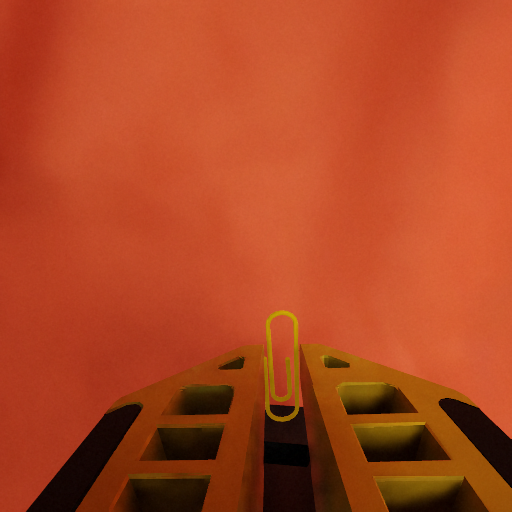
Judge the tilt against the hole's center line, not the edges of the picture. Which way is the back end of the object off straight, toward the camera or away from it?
Away from the camera, by 7.9°.

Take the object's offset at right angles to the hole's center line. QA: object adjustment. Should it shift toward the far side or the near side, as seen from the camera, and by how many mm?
Near side, 2 mm

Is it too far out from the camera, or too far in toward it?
Too far out from the camera, 2 mm.

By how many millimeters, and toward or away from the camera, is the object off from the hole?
2 mm away from the camera.

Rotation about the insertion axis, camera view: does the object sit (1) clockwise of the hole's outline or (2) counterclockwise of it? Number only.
2

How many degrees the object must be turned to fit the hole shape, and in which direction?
9.1° clockwise
